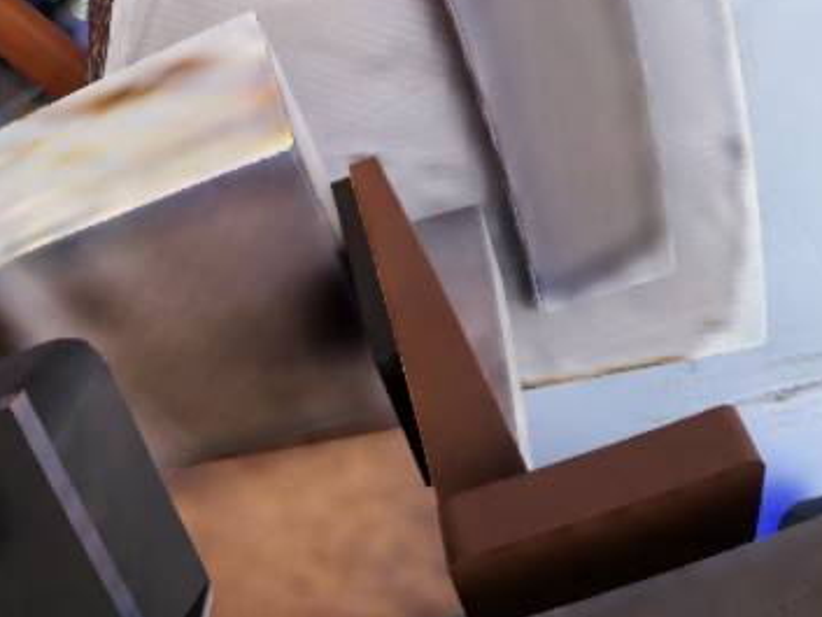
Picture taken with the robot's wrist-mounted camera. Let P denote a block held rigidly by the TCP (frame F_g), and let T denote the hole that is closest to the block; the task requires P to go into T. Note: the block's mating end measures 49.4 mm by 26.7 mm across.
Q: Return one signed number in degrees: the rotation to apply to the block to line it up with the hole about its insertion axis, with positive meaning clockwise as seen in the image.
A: 9
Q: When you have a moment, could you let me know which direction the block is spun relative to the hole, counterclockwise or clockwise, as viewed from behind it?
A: Counterclockwise
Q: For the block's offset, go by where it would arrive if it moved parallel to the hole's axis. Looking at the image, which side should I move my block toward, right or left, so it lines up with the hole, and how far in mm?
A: Right, 2.7 mm
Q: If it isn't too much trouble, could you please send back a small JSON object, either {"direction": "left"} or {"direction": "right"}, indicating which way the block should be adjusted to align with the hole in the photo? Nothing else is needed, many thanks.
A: {"direction": "right"}
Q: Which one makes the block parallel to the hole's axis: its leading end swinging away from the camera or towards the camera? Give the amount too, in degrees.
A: 18 degrees towards
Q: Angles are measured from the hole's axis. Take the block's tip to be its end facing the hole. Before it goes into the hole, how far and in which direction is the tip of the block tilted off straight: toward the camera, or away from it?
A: 18° away from the camera
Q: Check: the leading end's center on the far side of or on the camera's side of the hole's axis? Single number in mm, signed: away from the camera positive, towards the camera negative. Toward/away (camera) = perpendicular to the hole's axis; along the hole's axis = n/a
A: -1.7
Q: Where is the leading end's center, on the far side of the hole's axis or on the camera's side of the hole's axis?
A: camera's side
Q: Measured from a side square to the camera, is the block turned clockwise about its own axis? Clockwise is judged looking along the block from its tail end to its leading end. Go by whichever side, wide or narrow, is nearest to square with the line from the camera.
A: yes
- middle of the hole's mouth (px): (281, 390)
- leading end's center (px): (262, 386)
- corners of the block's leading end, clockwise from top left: (135, 366), (372, 285), (407, 407), (148, 486)
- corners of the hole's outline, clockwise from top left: (166, 363), (418, 301), (425, 422), (138, 479)
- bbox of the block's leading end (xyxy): [135, 285, 407, 486]
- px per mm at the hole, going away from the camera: 3.4
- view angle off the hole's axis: 50 degrees
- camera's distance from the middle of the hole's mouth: 16.6 cm
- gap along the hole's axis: 4.5 mm
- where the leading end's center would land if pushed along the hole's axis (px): (271, 402)
